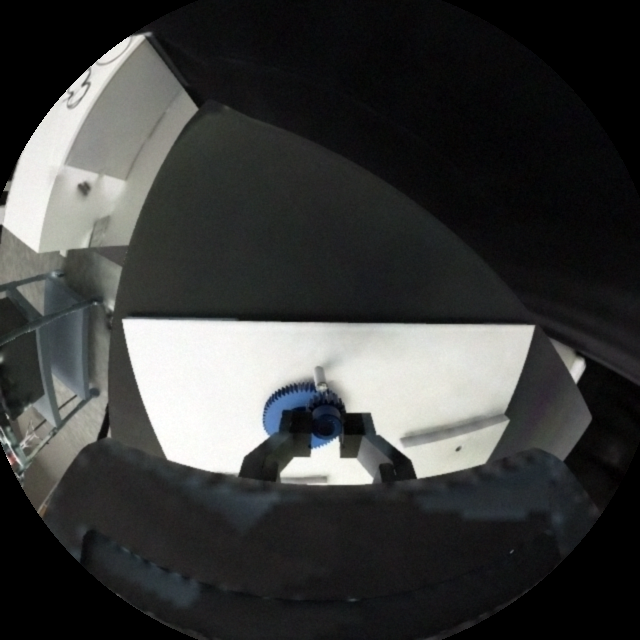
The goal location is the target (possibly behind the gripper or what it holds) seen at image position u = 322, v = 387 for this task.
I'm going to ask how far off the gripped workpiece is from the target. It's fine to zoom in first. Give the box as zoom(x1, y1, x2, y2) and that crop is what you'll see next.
zoom(260, 370, 360, 470)
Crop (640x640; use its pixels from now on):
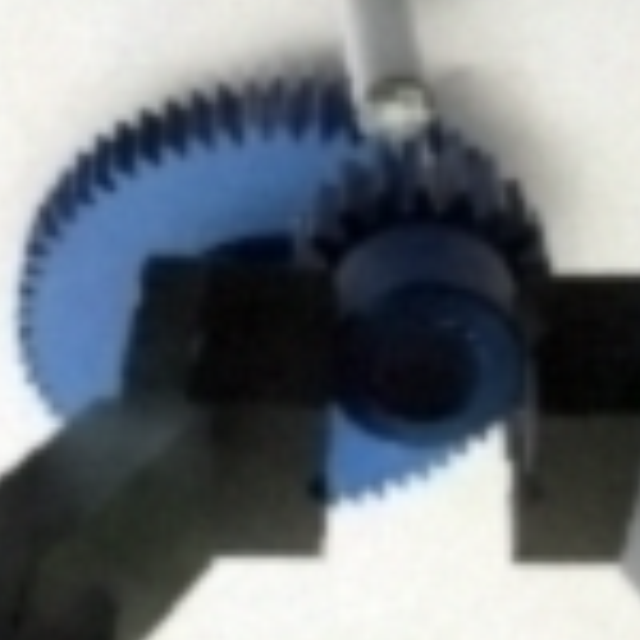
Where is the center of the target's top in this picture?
(396, 112)
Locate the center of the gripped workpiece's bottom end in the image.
(418, 248)
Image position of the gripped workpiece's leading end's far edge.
(437, 351)
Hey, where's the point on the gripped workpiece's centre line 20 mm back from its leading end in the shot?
(426, 366)
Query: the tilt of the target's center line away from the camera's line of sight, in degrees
34 degrees
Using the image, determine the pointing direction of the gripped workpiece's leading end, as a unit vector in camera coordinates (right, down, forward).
[-0.01, -0.10, 1.00]
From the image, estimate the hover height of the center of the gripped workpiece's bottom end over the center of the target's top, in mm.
19 mm
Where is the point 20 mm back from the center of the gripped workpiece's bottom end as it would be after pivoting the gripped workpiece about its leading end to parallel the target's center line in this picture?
(449, 404)
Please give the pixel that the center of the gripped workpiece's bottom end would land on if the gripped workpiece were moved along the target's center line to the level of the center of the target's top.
(395, 130)
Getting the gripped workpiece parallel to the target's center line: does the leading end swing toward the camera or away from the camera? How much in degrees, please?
toward, 12 degrees
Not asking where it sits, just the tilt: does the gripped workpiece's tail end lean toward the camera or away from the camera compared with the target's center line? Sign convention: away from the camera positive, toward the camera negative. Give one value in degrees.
-12
